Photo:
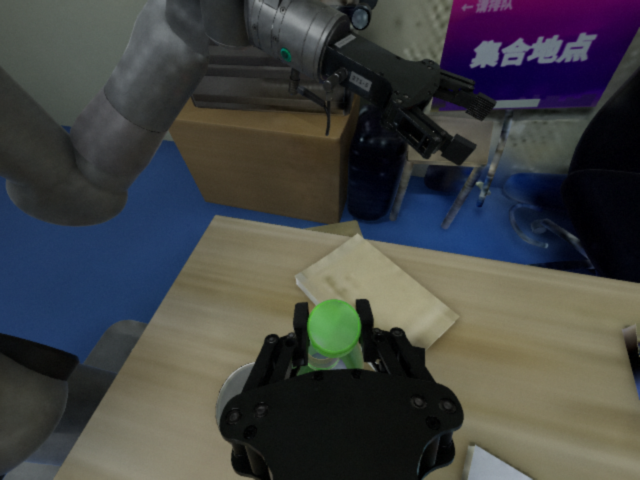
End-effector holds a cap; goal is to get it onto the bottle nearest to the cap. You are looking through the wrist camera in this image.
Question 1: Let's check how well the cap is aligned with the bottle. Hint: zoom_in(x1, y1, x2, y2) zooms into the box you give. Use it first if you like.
zoom_in(280, 280, 400, 400)
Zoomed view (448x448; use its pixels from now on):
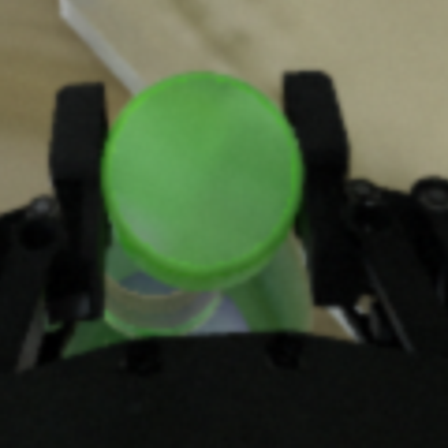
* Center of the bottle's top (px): (154, 226)
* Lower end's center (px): (200, 189)
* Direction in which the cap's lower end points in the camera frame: [0.05, 0.47, 0.88]
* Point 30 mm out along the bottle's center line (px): (146, 162)
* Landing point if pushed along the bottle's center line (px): (200, 212)
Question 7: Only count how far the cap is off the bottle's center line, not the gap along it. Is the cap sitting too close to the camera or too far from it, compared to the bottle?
Too far
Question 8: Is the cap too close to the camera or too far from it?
Too far
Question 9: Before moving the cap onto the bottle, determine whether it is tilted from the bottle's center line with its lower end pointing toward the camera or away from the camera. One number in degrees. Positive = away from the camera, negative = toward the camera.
8
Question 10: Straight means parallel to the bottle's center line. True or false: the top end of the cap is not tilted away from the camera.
True
